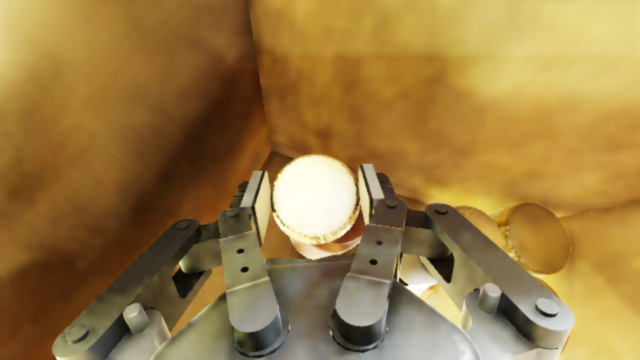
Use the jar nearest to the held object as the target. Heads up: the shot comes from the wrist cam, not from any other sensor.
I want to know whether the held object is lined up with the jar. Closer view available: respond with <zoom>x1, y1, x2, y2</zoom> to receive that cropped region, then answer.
<zoom>210, 90, 410, 290</zoom>
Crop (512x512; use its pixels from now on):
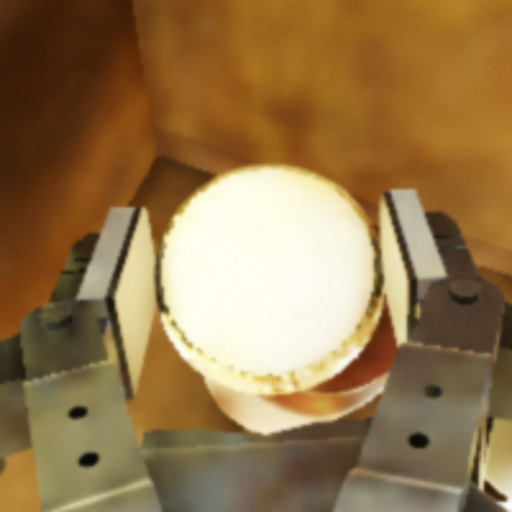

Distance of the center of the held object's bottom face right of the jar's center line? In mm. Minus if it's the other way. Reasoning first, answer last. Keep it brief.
Lower end at x=270, y=281, jar at x=337, y=295
Gap along the axis ≈ 8.4 mm
Pushed straight on, it lands at x=263, y=291
Its miss has a component of 73.9 px left
Scale that way ≈ 4.12 px/mm
Offset = 73.9 / 4.12 = 17.9 mm
Final answer: -17.9

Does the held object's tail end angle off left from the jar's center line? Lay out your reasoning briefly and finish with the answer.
Lower end at x=270, y=281
10 mm back along its center line: x=268, y=267
If it were straight, that would be at x=279, y=267
The difference has a component of 10.9 px left
At about 4.59 px/mm, that's 10.9 / 4.59 = 2.4 mm
Its tail end leans asin(2.4 / 10) = 14° that way, so its lower end points right
Final answer: Yes
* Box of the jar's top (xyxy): [248, 212, 422, 385]
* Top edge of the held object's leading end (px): x=270, y=177
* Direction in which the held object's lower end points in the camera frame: [0.04, 0.35, 0.93]
